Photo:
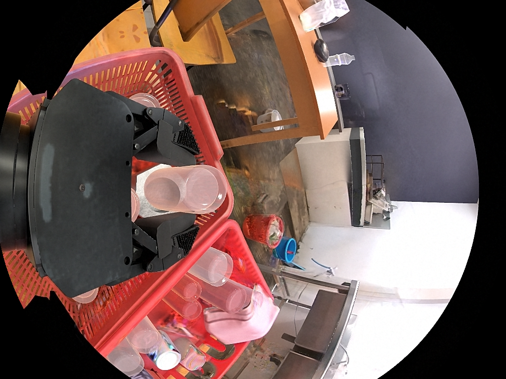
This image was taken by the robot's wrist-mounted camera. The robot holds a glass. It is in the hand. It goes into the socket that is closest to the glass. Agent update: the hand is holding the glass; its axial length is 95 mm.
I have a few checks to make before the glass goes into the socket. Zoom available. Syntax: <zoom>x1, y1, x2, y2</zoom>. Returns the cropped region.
<zoom>70, 110, 230, 270</zoom>
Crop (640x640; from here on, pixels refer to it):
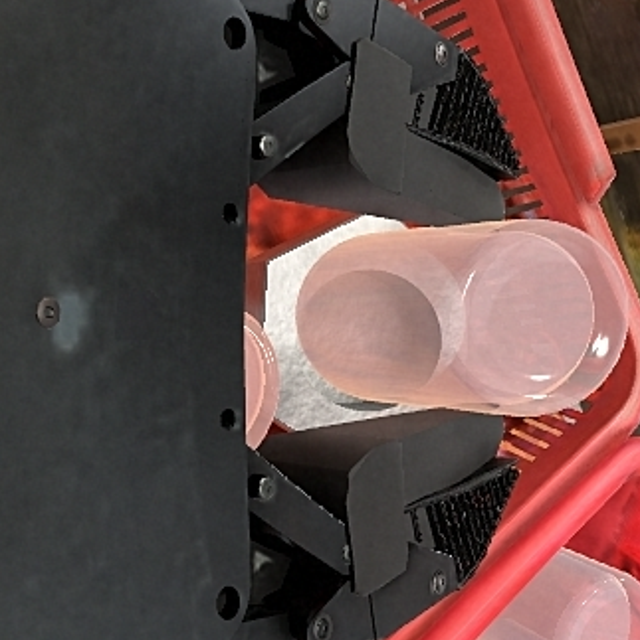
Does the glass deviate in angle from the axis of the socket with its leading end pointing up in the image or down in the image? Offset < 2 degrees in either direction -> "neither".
neither
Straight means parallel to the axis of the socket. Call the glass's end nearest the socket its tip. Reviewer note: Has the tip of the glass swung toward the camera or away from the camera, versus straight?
The tip has swung 2° away from the camera.
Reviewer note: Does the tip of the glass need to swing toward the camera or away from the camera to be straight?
The tip needs to swing 2° toward the camera.
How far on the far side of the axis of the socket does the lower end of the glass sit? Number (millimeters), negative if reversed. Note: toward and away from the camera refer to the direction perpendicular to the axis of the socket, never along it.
-20
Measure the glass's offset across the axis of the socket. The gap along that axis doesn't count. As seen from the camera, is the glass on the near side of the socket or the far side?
near
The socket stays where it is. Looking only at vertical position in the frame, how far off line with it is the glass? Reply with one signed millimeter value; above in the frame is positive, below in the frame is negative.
+9 mm
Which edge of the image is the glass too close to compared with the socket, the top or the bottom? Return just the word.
top
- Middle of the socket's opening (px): (372, 340)
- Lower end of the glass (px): (385, 316)
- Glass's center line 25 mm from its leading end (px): (418, 318)
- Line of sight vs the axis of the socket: 25 degrees
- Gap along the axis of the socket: 53 mm
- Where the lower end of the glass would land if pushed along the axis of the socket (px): (330, 313)
